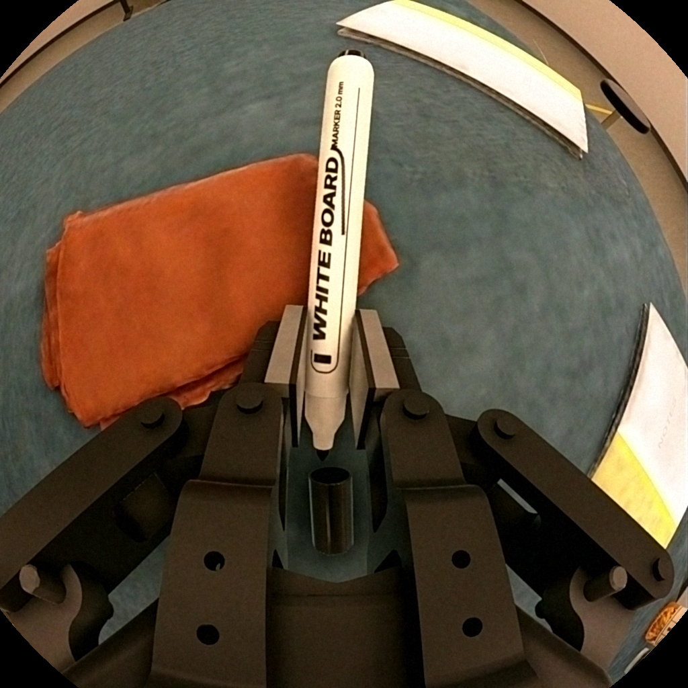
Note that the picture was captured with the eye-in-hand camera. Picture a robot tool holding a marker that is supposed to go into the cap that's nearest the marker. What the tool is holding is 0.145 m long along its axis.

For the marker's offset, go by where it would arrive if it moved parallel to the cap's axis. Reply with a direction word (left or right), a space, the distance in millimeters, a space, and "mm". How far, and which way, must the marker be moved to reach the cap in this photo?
right 2.5 mm
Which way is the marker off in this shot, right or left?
It's off to the left.
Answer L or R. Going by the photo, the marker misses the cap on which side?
L
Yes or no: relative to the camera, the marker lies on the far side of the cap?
Yes
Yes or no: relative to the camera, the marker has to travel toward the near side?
Yes
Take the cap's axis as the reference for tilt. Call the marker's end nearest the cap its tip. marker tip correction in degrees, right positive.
4
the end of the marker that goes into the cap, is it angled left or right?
left
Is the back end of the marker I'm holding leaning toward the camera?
Yes.
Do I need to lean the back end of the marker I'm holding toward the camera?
No.
